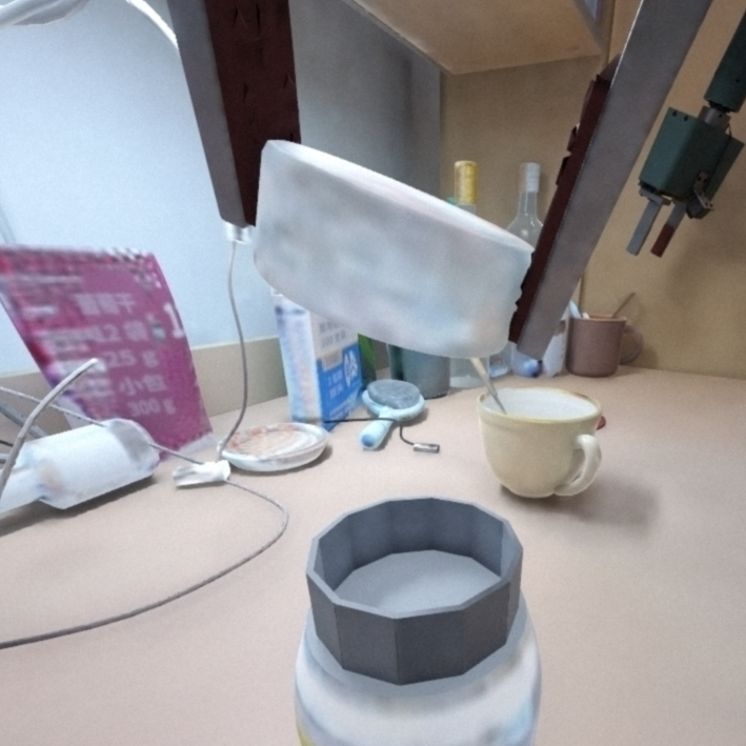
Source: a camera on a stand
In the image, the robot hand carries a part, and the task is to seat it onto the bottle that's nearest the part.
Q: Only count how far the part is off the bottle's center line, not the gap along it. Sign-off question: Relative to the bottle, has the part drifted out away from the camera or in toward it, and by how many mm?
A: Out away from the camera, 20.4 mm

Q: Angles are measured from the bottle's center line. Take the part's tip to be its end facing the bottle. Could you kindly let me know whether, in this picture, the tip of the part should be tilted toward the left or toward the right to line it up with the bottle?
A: The tip should be tilted toward the right.

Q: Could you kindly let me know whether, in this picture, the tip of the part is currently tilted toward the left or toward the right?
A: The tip is tilted toward the left.

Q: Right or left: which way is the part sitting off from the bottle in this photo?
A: left

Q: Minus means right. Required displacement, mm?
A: -3.1 mm

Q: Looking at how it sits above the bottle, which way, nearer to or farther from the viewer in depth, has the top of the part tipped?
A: Toward the viewer

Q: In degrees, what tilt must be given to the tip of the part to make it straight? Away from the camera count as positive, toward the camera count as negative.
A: -11°

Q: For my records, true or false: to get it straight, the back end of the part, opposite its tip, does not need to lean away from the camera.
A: False
